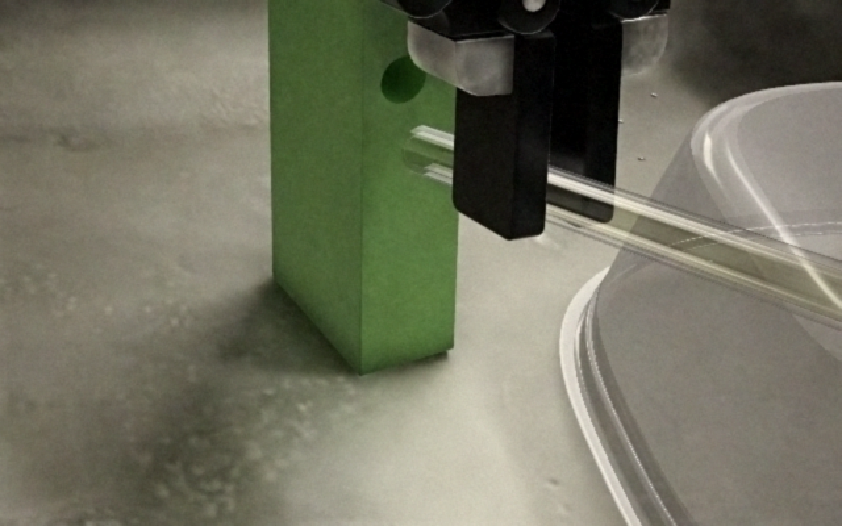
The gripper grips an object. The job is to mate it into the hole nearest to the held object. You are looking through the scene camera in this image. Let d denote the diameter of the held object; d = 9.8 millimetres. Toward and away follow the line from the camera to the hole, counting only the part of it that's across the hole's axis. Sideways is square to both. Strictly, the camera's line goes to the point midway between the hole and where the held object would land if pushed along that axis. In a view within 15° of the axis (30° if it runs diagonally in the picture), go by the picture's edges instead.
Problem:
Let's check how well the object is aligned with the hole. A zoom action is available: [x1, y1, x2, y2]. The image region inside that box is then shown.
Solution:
[250, 0, 480, 230]
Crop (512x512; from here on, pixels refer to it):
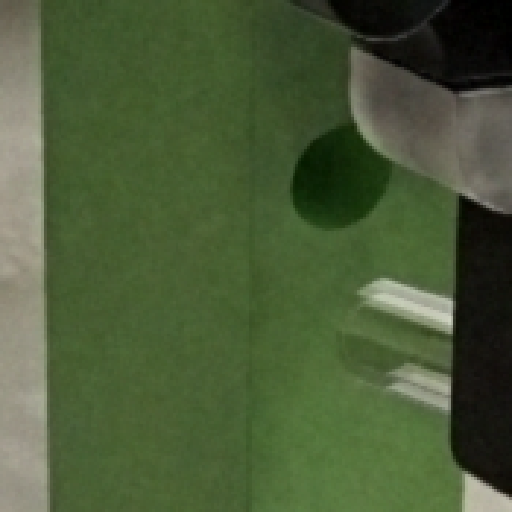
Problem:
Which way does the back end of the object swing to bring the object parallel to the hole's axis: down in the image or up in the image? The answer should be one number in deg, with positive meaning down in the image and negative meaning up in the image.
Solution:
+11
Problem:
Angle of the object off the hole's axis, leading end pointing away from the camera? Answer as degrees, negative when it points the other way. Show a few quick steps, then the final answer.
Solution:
Leading end at (384, 332)
10 mm back along its center line: (441, 352)
If it were straight, that would be at (440, 381)
The difference has a component of 15.5 px towards the camera
At about 8.61 px/mm, that's 15.5 / 8.61 = 1.8 mm
Its back end leans asin(1.8 / 10) = 10° that way, so its leading end points away from the camera
Answer: +10
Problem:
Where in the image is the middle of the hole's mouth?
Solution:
(341, 177)
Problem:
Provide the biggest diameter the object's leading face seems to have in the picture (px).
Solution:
110 px
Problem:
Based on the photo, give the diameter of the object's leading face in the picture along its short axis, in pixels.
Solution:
93 px
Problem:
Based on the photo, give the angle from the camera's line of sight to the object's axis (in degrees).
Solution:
32°
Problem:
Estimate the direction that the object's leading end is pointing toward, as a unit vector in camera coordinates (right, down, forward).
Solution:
[-0.49, -0.22, 0.84]
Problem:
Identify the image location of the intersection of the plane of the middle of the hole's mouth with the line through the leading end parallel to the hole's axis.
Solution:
(302, 261)
